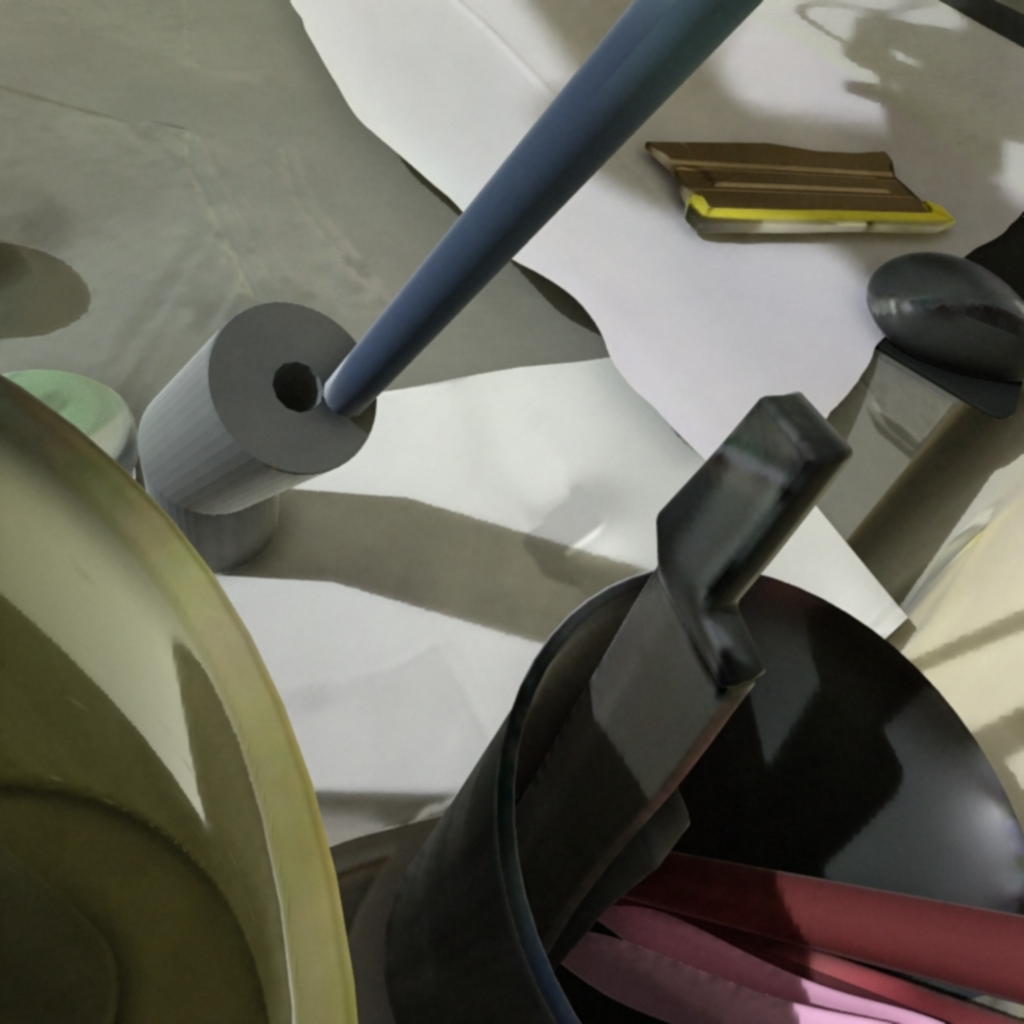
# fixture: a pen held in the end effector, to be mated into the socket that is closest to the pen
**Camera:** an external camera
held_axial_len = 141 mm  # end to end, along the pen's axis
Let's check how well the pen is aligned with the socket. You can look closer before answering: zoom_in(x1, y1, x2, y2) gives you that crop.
zoom_in(220, 280, 480, 540)
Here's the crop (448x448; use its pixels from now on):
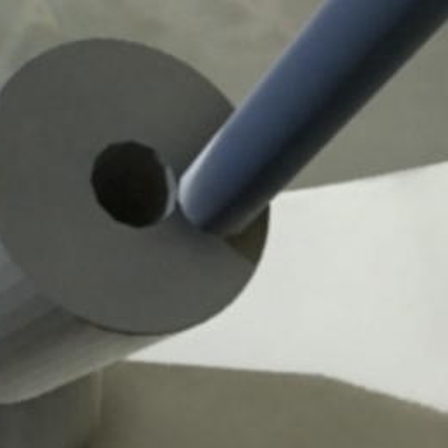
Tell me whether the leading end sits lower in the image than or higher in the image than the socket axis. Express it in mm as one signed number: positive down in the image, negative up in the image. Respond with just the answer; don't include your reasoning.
0.9
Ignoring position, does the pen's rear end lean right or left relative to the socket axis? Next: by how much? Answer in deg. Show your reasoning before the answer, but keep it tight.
Leading end at [213, 203]
30 mm back along its center line: [325, 77]
If it were straight, that would be at [353, 120]
The difference has a component of 27.9 px left
At about 9.77 px/mm, that's 27.9 / 9.77 = 2.9 mm
Its rear end leans asin(2.9 / 30) = 6° that way, so its leading end points right
So: Left, 6°
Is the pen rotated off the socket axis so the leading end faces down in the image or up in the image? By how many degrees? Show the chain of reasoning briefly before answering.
Leading end at [213, 203]
30 mm back along its center line: [325, 77]
If it were straight, that would be at [353, 120]
The difference has a component of 37.2 px up in the image
At about 10.23 px/mm, that's 37.2 / 10.23 = 3.6 mm
Its rear end leans asin(3.6 / 30) = 7° that way, so its leading end points down in the image
So: Down, 7°
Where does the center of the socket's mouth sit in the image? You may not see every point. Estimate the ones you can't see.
[134, 184]
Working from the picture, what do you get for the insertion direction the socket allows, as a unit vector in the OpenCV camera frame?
[-0.60, 0.14, 0.78]
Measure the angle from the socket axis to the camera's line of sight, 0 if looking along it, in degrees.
28°
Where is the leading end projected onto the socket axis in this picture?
[140, 180]
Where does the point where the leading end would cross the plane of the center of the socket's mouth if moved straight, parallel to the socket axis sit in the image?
[207, 207]
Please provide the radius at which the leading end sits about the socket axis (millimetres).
8.5 mm
